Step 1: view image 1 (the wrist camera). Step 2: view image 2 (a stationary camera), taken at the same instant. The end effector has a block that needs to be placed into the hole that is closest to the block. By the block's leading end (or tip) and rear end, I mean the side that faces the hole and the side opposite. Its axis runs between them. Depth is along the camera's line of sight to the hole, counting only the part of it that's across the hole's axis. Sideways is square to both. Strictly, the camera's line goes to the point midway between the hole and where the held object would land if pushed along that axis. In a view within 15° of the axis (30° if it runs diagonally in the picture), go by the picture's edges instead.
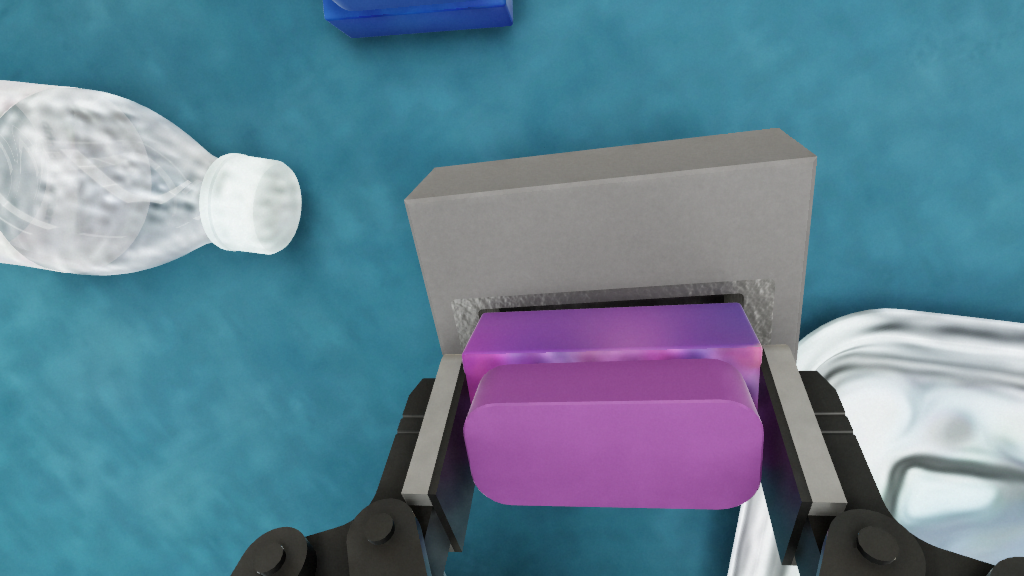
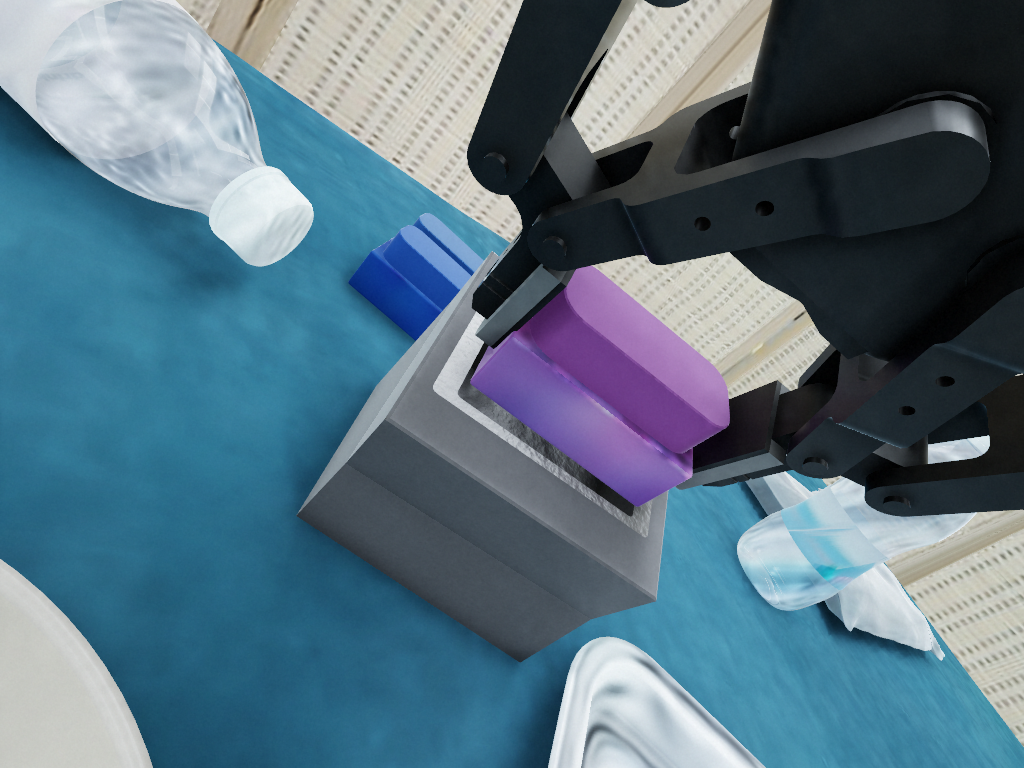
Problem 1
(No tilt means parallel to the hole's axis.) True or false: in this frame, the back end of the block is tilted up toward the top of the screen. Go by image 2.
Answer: True
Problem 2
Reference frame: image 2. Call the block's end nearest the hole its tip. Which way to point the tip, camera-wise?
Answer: Away from the camera.
